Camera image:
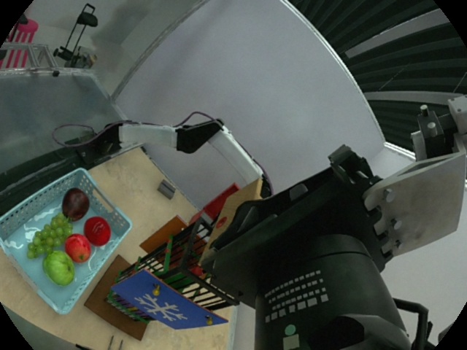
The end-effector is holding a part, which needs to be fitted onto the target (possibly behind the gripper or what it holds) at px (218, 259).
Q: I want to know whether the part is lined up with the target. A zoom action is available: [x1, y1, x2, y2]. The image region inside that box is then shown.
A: [160, 160, 330, 330]
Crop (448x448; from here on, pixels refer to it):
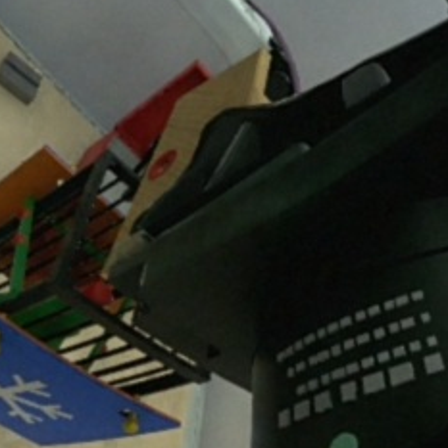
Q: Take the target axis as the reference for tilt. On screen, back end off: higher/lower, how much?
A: Lower, 7°
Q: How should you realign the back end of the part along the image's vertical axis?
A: Tilt it up
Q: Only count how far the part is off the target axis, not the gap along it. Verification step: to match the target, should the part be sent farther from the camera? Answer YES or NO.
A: NO
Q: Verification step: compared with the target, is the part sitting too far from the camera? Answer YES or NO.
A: YES
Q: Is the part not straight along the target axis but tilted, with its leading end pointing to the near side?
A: No
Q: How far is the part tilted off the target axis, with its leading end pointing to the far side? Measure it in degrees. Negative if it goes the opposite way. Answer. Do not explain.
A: +10
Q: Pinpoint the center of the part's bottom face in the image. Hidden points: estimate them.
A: (225, 241)
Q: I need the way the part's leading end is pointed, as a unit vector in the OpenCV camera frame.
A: [-0.71, 0.50, 0.50]
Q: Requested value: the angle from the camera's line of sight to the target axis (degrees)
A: 54
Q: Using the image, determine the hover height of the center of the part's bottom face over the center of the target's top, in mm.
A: 37.7
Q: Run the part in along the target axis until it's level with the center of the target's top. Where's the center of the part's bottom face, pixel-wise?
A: (167, 270)
